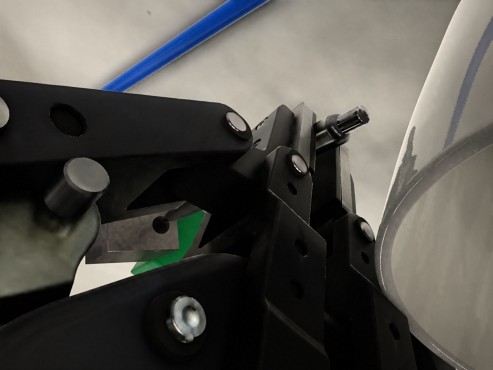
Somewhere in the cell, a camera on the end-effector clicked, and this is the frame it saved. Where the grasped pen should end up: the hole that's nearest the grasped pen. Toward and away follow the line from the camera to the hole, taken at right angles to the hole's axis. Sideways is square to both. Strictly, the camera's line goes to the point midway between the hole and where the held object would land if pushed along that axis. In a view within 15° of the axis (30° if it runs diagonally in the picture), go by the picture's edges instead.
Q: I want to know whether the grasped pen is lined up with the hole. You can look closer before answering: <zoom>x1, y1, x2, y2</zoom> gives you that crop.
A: <zoom>130, 160, 230, 260</zoom>
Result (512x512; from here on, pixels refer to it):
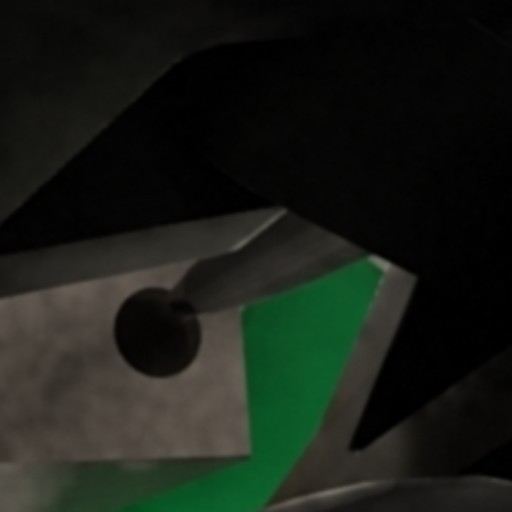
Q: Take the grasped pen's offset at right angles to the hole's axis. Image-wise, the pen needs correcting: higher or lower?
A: Lower
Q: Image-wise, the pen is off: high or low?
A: High
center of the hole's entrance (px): [158, 332]
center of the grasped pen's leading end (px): [180, 301]
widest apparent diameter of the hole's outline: 93 px
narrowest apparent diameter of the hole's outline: 85 px
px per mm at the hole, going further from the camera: 8.7
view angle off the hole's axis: 26°
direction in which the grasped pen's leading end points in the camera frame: [-0.56, 0.28, 0.78]
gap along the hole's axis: 6.8 mm
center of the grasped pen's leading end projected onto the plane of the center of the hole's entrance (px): [154, 316]
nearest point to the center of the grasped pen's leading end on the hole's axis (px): [184, 318]
